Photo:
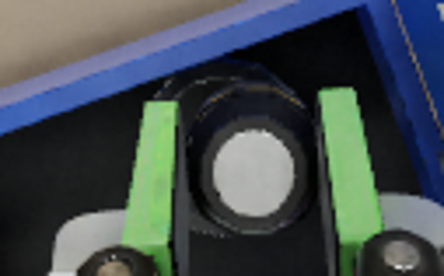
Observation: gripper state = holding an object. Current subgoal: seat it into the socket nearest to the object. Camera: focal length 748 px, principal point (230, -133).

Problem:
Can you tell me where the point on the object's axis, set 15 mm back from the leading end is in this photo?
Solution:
(253, 161)
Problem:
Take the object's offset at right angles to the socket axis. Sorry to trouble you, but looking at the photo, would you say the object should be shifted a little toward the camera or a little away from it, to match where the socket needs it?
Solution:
away
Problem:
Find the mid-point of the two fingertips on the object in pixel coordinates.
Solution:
(252, 138)
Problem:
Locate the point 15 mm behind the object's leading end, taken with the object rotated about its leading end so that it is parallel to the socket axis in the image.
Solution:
(253, 169)
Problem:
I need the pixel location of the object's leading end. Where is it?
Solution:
(253, 146)
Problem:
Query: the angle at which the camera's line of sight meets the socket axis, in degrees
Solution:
16.8
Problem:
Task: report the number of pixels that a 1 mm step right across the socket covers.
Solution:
4.4
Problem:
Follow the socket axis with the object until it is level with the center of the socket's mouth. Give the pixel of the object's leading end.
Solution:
(253, 139)
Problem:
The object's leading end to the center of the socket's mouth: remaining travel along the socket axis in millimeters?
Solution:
Hard to tell from this far: roughly 0 to 12 mm. A closer look would help.
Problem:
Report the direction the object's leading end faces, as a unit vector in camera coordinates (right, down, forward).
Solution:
[0.03, 0.17, 0.98]
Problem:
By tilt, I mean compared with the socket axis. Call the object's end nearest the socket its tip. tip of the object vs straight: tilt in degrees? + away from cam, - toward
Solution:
+5.8°
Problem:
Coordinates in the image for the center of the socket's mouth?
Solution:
(224, 148)
